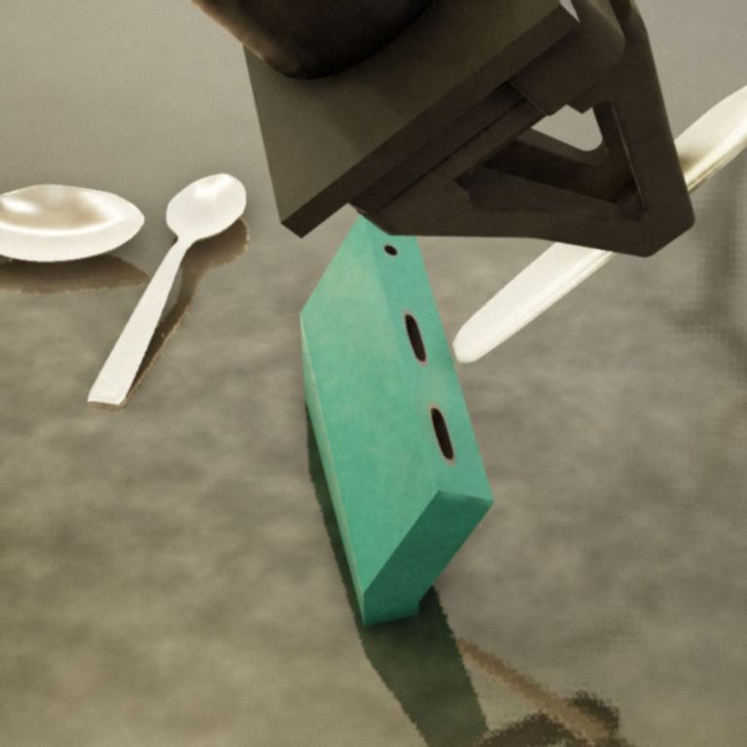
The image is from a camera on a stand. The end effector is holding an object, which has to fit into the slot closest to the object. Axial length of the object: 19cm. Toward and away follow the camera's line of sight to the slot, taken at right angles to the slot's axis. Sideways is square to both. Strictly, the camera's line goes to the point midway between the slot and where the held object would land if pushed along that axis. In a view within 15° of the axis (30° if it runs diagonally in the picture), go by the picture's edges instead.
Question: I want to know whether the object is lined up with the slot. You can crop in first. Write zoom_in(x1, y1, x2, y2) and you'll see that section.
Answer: zoom_in(300, 170, 620, 490)
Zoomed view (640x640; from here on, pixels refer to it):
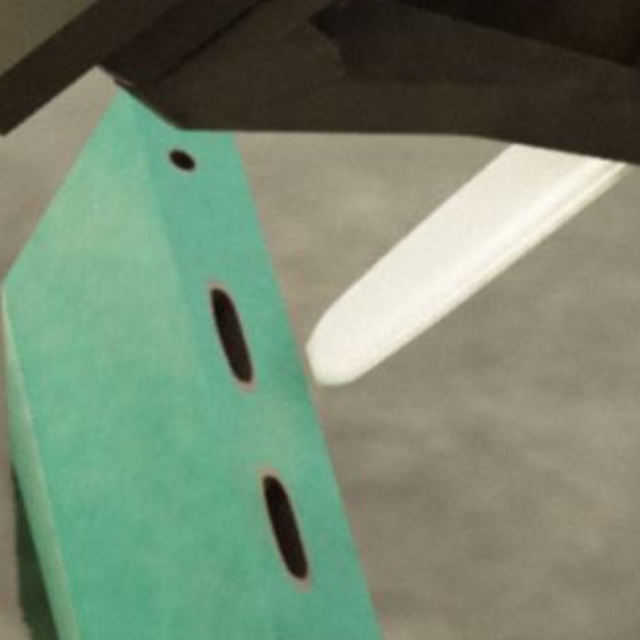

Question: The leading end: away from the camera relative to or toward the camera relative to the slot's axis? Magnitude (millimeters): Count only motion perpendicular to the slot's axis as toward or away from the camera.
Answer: Toward, 0.4 mm

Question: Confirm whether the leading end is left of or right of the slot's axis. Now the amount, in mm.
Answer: Right, 10.1 mm

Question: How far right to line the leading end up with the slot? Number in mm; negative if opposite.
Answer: -10.1

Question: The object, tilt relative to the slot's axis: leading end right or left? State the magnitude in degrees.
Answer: Left, 16°

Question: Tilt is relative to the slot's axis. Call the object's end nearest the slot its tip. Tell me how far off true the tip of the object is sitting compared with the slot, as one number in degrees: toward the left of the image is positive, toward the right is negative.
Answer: 16°

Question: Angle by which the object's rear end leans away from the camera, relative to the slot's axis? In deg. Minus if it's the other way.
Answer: 14

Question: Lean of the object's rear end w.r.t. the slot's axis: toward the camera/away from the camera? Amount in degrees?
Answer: Away, 14°
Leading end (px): [311, 367]
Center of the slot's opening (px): [231, 335]
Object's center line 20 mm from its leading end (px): [437, 266]
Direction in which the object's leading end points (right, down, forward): [-0.72, 0.58, 0.37]
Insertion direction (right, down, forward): [-0.44, 0.67, 0.60]
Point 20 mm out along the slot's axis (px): [309, 217]
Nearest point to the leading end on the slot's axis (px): [242, 318]
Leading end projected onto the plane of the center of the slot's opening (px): [299, 383]
